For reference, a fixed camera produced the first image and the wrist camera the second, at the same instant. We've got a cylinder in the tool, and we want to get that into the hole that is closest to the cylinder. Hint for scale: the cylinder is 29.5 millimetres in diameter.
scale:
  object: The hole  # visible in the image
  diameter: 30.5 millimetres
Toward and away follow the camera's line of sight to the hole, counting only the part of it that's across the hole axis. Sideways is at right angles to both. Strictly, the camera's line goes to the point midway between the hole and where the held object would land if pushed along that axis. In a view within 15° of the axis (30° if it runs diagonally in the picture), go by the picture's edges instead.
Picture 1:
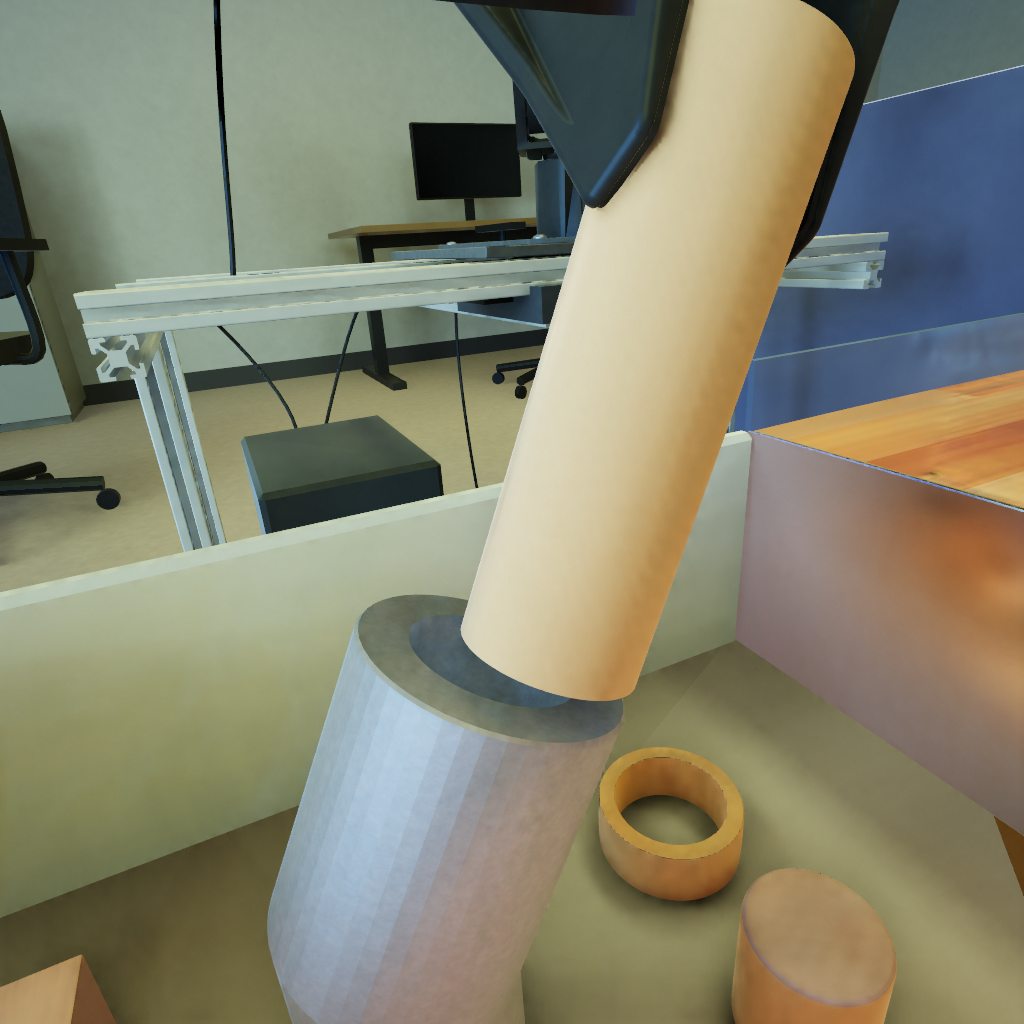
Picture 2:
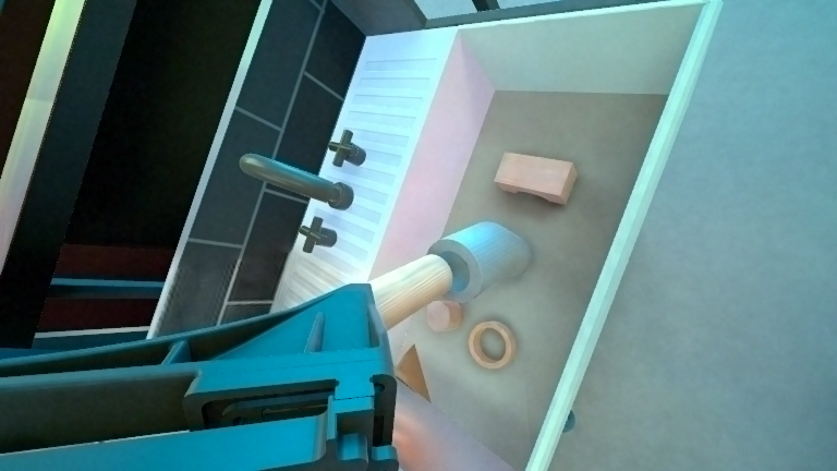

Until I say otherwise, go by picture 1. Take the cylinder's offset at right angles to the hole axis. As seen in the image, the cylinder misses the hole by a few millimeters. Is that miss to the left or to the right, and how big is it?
To the right, 8 mm
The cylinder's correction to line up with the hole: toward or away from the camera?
Away
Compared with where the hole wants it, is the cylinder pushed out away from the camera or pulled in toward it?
Pulled in
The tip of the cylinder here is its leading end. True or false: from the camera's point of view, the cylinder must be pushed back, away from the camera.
True
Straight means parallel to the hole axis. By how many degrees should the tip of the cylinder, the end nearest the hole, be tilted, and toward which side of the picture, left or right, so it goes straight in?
2.4° to the left
